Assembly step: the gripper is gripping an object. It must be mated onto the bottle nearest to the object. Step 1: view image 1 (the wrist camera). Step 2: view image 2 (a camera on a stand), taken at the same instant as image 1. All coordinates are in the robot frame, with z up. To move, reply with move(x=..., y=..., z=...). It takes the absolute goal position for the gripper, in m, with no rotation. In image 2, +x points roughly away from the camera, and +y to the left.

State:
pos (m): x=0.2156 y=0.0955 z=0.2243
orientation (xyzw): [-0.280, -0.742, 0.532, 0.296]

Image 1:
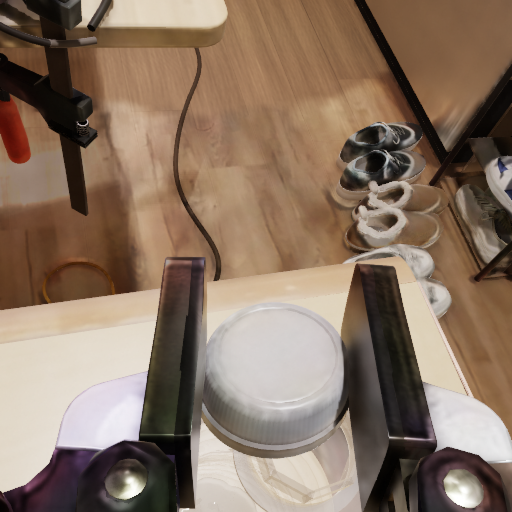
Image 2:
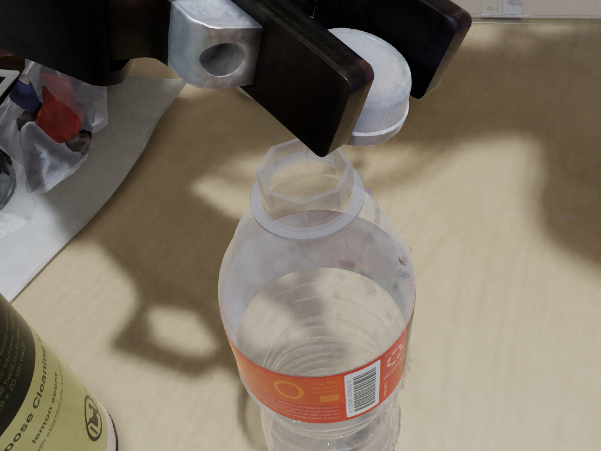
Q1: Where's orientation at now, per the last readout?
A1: [-0.280, -0.742, 0.532, 0.296]
